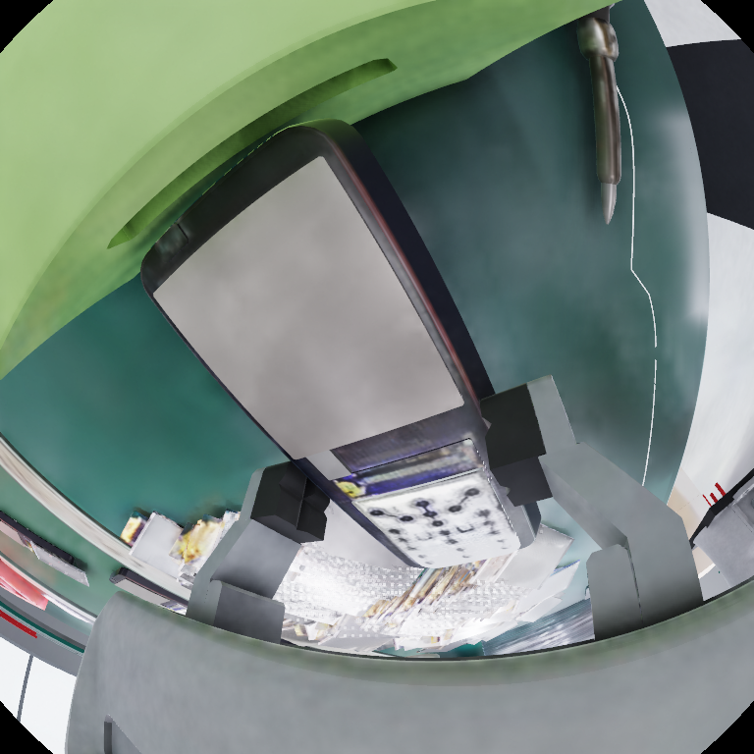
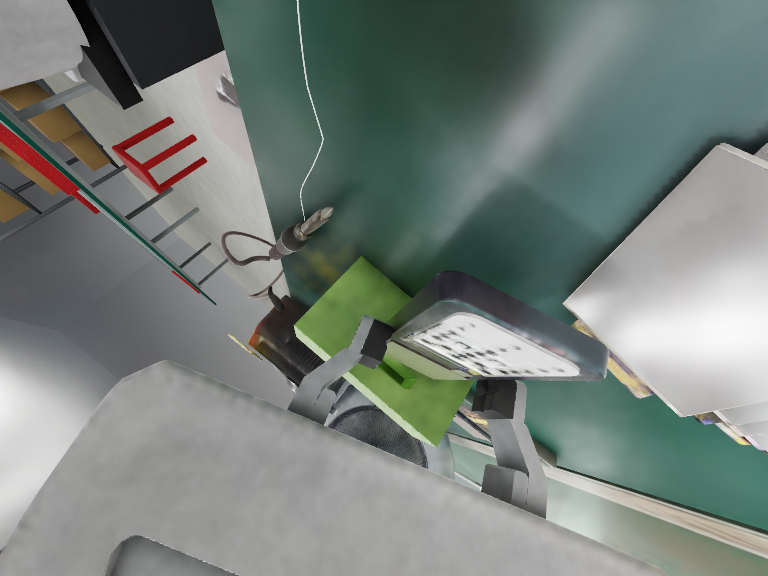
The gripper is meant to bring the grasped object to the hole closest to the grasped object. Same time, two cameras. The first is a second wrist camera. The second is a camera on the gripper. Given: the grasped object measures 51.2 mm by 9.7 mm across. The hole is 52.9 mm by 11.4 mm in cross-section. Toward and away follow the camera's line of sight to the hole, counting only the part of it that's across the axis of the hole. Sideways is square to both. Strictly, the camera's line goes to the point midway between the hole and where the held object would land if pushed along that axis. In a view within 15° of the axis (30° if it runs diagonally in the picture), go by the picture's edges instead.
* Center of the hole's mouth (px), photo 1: (240, 141)
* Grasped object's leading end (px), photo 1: (213, 189)
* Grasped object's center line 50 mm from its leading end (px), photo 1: (360, 396)
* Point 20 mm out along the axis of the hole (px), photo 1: (308, 249)
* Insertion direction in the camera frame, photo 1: [-0.46, -0.72, -0.52]
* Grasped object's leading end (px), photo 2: (403, 357)
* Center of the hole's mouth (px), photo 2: (383, 359)
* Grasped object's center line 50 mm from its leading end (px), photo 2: (427, 351)
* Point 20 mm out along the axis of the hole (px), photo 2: (391, 356)
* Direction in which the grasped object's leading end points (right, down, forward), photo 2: [-0.18, 0.30, 0.94]
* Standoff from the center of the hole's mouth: 2.2 mm
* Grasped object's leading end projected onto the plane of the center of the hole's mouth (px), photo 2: (402, 357)
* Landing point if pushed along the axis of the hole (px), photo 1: (207, 179)

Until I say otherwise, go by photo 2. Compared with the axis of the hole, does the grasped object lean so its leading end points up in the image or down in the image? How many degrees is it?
0°

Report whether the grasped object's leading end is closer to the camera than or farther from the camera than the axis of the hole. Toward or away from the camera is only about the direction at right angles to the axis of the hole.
Farther

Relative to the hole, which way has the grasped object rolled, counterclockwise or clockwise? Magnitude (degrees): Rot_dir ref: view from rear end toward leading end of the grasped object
Counterclockwise, 14°

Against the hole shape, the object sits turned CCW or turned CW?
CCW

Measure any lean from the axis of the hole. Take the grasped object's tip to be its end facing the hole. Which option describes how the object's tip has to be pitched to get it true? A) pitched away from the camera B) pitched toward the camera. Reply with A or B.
B

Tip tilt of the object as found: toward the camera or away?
As found, the tip is tilted 4° away from the camera.
